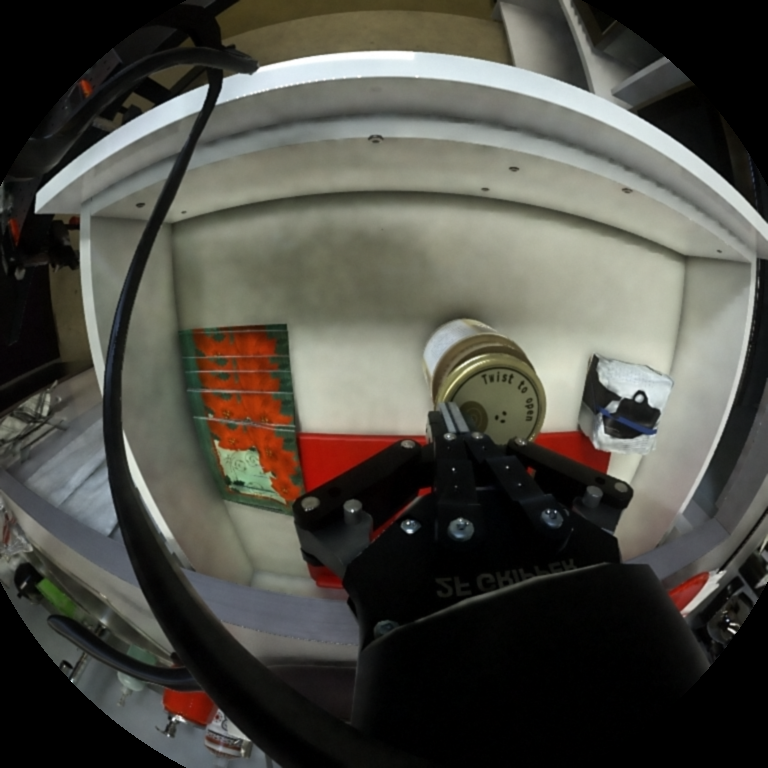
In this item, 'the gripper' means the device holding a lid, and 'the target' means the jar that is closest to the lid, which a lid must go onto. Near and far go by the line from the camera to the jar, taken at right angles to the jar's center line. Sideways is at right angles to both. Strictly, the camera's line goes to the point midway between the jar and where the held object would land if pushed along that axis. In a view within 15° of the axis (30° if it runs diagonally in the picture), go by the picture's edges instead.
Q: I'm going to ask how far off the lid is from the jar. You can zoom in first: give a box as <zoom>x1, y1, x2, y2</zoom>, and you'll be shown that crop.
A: <zoom>400, 300, 580, 480</zoom>
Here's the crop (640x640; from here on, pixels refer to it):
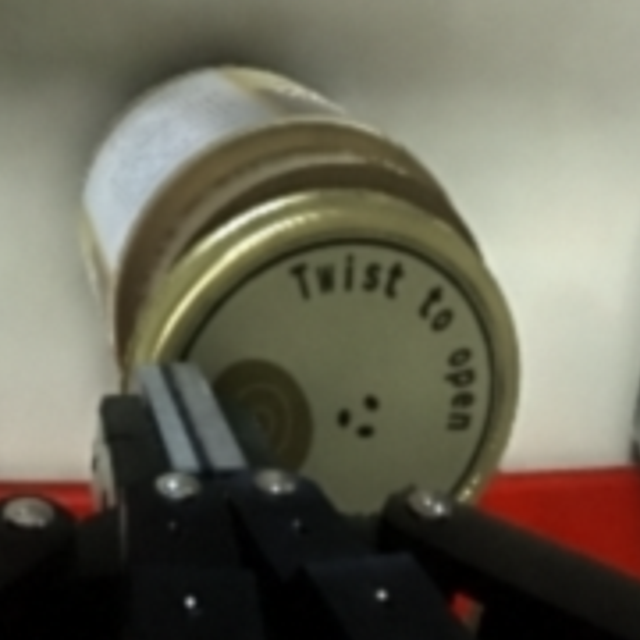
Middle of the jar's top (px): x=327, y=344
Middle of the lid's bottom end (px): x=322, y=395
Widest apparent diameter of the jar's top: 369 px
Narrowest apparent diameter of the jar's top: 319 px
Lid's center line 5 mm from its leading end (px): x=332, y=406
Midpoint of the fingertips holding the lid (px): x=156, y=421
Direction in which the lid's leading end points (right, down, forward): [0.01, -0.27, 0.96]
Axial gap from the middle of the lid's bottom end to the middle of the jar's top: 0.0060 m
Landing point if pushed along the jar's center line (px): x=312, y=380
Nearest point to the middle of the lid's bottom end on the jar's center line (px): x=338, y=358
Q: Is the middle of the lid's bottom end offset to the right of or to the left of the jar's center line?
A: Left
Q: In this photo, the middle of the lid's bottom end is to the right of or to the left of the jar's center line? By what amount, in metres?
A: 0.0060 m left
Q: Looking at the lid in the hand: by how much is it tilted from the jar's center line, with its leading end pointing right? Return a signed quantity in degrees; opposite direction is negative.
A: -4
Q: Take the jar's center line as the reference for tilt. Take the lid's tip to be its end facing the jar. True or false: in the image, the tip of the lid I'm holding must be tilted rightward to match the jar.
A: True
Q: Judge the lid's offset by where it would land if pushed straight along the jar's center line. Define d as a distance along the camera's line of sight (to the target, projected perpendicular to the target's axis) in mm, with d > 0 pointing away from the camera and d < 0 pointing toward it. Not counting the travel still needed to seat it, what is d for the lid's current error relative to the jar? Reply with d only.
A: 4.2
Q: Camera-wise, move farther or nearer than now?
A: Nearer
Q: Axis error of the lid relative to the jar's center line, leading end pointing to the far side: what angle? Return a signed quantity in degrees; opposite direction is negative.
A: +4
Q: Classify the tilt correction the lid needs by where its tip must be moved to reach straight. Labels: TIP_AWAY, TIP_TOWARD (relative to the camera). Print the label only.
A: TIP_TOWARD
